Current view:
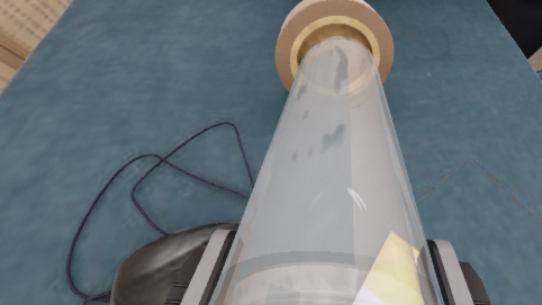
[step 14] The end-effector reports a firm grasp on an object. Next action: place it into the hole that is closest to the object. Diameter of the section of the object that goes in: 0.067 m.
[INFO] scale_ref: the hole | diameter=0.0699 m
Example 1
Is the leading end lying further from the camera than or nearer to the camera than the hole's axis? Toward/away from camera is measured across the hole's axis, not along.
further
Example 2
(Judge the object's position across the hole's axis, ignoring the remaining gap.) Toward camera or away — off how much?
4.5 mm away from the camera.
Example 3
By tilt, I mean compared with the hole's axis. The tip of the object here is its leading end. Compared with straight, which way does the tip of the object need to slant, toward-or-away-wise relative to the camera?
Toward the camera
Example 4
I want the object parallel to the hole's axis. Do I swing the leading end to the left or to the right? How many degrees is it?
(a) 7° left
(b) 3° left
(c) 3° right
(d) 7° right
a
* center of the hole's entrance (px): (335, 62)
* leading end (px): (338, 73)
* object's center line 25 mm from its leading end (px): (337, 87)
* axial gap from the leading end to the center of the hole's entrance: 13.3 mm
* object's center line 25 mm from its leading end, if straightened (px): (341, 87)
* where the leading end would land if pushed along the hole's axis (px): (336, 67)
